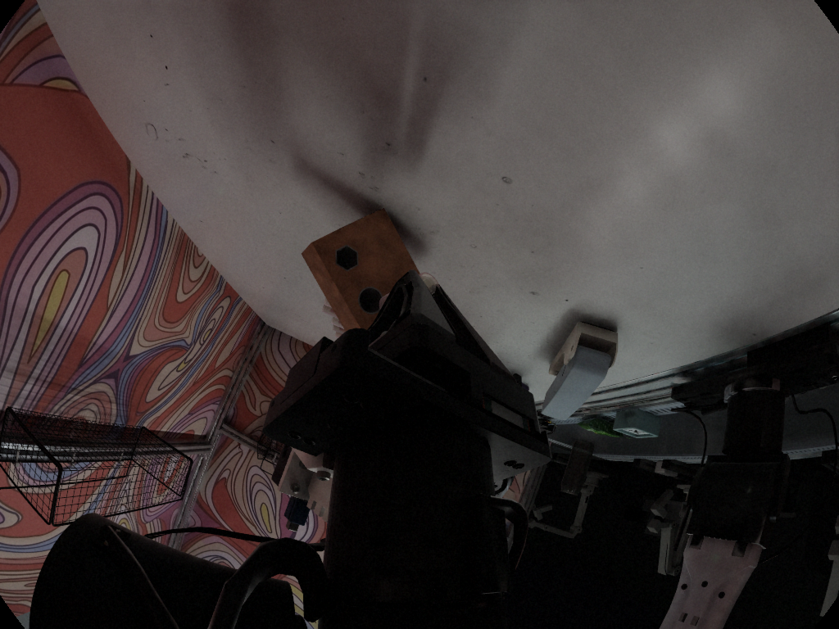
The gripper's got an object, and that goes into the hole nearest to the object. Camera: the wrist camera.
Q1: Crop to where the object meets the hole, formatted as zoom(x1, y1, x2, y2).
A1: zoom(340, 250, 480, 390)
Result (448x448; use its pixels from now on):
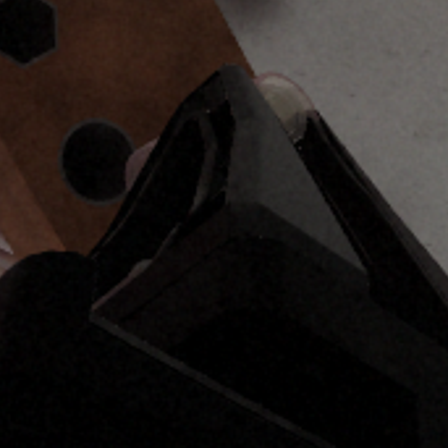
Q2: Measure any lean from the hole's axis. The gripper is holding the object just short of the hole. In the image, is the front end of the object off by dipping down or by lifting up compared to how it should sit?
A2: down
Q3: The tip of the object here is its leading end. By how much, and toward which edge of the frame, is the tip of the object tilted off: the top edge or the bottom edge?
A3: 9° toward the bottom edge
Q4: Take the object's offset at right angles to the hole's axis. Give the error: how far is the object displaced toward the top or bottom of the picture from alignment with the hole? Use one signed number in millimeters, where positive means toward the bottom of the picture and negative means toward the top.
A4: +7.8 mm
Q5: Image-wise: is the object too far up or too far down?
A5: Too far down
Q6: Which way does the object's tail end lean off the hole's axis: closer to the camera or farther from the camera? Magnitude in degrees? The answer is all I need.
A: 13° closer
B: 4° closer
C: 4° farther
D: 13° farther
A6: D
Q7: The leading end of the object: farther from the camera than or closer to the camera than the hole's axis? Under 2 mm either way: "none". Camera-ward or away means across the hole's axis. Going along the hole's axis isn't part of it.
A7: Closer
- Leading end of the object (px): x=157, y=184
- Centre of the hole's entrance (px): x=99, y=161
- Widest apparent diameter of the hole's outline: 79 px
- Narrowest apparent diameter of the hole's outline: 71 px
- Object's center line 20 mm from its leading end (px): x=224, y=147
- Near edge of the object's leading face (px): x=127, y=192
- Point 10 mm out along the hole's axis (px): x=119, y=155
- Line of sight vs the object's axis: 42°
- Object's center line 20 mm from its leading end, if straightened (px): x=211, y=170
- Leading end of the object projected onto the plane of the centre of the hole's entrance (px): x=90, y=202
